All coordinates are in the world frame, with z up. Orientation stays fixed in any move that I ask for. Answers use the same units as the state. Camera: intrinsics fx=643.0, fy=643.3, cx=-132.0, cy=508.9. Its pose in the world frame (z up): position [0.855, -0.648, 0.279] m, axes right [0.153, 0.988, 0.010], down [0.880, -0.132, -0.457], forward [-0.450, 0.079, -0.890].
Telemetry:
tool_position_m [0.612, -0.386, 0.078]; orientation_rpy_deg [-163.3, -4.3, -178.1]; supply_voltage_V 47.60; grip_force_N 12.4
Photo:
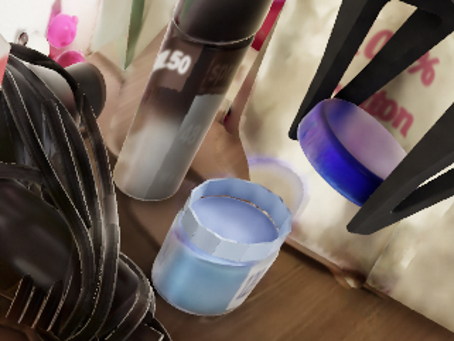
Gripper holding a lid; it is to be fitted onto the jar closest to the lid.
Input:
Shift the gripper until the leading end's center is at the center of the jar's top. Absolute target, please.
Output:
[0.593, -0.410, 0.043]
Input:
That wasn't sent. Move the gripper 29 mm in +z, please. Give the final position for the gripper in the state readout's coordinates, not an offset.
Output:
[0.612, -0.386, 0.107]
